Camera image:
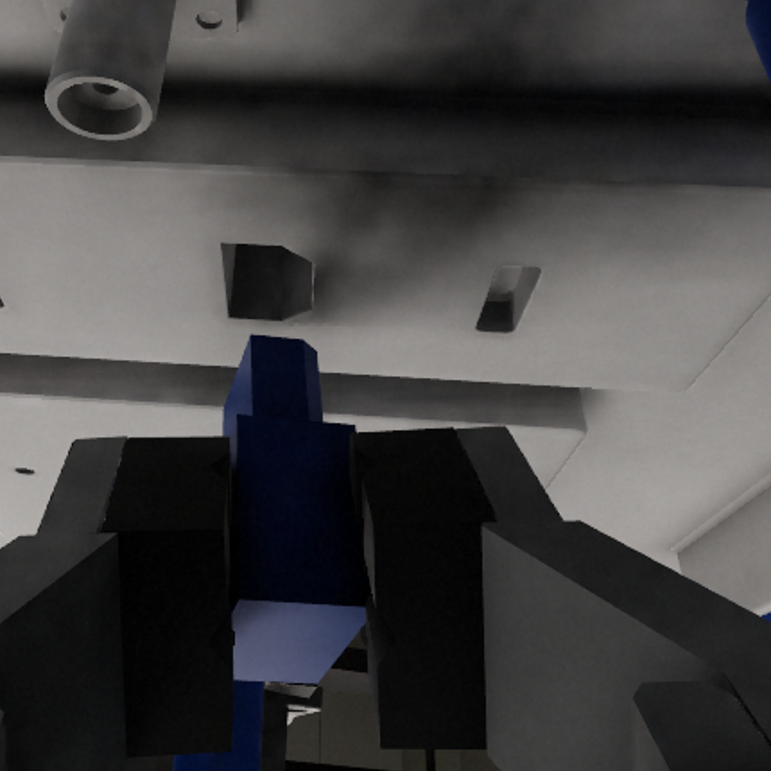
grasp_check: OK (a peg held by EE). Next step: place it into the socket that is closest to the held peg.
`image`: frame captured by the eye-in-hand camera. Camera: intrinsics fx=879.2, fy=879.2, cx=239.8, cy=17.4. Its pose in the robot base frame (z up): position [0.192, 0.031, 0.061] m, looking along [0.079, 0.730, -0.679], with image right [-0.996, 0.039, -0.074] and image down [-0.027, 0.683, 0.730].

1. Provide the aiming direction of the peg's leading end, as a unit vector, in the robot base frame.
[0.09, 0.15, -0.98]

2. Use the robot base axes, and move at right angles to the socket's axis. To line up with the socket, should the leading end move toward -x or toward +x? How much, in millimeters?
0 mm

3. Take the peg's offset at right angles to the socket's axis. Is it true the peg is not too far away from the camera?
No

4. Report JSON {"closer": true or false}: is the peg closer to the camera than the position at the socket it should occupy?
{"closer": false}

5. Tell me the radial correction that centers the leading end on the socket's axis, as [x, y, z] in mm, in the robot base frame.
[0.4, -7.5, 0.0]

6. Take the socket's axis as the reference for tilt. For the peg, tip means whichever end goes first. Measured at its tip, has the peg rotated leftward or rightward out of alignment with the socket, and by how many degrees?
Leftward, 5°

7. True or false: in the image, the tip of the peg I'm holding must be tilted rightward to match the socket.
True

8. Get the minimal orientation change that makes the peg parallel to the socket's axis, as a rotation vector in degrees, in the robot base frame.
[-9, 5, 0]

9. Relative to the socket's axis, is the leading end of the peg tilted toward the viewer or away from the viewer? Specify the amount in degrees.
9 degrees away

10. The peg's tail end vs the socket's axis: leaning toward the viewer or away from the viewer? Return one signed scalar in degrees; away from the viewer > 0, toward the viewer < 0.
-9
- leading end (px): [270, 376]
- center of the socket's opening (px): [268, 286]
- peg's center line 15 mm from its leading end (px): [275, 514]
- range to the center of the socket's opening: 10.6 cm
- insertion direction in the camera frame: [0.07, -0.73, 0.68]
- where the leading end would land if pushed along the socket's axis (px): [273, 314]
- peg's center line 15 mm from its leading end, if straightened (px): [262, 522]
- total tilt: 10 degrees
